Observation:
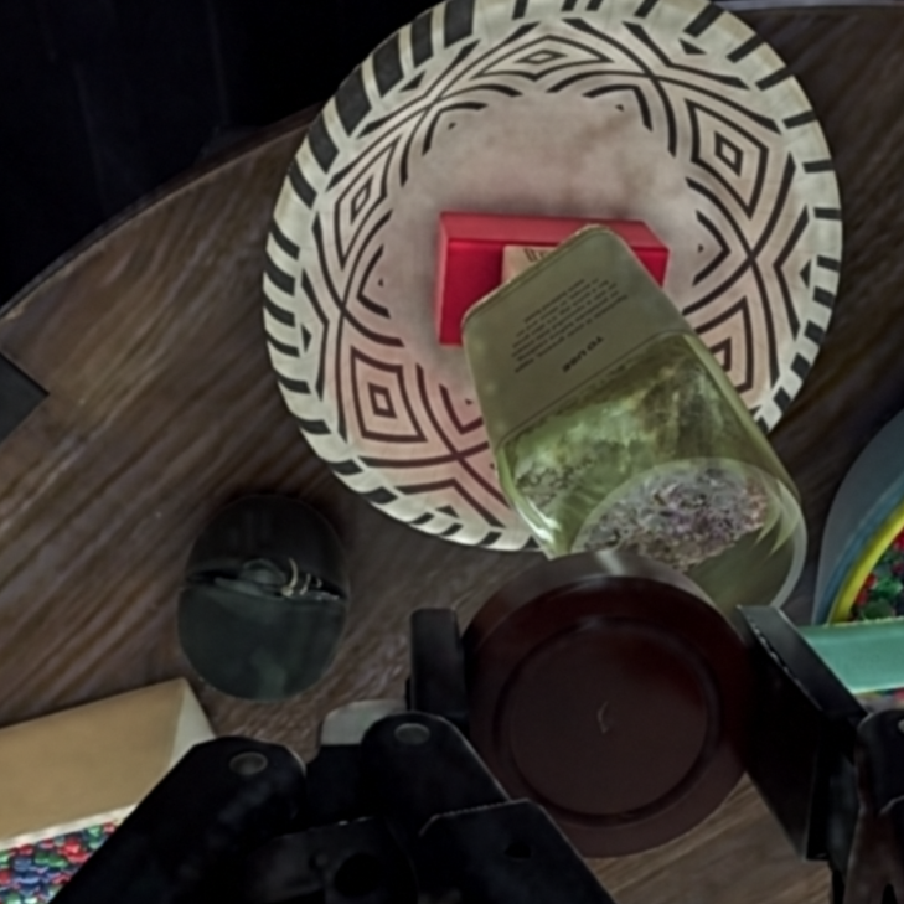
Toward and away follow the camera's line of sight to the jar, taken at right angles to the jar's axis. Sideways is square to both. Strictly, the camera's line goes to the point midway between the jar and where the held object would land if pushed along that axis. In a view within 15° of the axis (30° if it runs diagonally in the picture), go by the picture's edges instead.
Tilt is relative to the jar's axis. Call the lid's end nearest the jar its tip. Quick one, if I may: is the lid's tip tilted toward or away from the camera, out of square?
Away
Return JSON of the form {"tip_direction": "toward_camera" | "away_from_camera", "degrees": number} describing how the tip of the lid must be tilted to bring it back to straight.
{"tip_direction": "toward_camera", "degrees": 12.9}
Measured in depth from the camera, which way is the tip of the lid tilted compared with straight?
Away from the camera
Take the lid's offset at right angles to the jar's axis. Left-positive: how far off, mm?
21 mm
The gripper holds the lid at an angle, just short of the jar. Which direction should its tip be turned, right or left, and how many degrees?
Right, 4.1 degrees
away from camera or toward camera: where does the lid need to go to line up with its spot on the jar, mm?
toward camera, 4 mm
